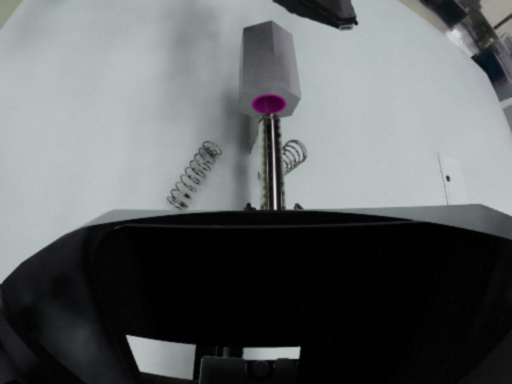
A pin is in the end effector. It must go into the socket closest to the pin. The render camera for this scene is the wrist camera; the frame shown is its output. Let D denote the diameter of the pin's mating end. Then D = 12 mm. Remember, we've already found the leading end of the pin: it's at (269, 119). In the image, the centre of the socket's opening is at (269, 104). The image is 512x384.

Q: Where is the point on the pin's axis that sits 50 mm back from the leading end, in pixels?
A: (273, 207)
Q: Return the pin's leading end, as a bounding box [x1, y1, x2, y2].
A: [258, 112, 280, 125]
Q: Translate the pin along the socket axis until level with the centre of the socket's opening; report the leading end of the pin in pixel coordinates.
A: (269, 108)
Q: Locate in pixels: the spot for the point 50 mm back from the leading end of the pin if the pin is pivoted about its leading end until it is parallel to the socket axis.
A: (273, 209)
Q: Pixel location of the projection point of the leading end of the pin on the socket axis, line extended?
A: (269, 115)
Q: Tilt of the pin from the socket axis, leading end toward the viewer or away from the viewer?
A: Away
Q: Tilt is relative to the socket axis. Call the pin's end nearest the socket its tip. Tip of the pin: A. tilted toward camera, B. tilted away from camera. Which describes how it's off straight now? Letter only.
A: B
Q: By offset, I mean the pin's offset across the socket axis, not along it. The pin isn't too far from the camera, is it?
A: Yes, it is.
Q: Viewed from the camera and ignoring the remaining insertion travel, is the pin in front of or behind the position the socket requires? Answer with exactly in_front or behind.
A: behind
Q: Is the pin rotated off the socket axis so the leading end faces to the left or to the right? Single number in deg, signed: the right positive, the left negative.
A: 0
